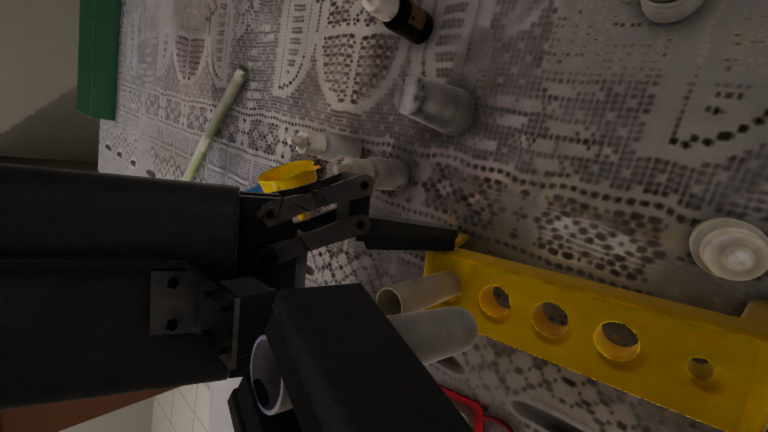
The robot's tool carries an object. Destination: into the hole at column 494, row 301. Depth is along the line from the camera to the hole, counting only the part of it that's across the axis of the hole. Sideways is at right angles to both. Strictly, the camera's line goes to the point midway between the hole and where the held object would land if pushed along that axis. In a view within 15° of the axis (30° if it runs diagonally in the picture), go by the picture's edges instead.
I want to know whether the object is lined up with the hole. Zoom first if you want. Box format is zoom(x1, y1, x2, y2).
zoom(370, 180, 610, 420)
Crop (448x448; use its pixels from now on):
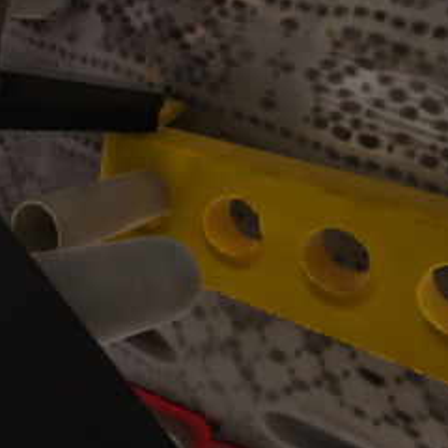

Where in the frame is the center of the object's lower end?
[177, 274]

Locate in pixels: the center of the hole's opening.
[231, 225]

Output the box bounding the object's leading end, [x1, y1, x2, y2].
[149, 239, 206, 309]

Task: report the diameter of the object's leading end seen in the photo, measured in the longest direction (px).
71 px

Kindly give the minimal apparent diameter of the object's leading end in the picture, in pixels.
54 px

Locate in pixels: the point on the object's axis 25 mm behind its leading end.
[91, 294]

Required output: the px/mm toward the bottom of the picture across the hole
3.8

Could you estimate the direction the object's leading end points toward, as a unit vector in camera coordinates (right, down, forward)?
[0.74, 0.07, 0.67]

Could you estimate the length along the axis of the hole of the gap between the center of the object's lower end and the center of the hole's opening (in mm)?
60.6 mm

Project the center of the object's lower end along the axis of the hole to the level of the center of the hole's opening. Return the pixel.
[282, 213]

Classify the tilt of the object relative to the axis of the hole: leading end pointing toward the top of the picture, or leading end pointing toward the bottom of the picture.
down

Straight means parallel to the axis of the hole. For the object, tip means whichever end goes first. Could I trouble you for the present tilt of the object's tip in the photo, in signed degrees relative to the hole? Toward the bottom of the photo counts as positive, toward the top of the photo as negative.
+9°

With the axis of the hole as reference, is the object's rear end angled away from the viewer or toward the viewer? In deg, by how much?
away, 4°

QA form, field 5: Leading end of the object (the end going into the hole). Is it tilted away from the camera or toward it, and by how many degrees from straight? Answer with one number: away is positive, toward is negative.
-4°

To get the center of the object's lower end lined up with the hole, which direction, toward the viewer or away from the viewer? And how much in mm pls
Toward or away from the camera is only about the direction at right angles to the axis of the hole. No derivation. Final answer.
away, 14.7 mm

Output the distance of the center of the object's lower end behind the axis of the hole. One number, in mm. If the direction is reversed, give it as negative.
-14.7
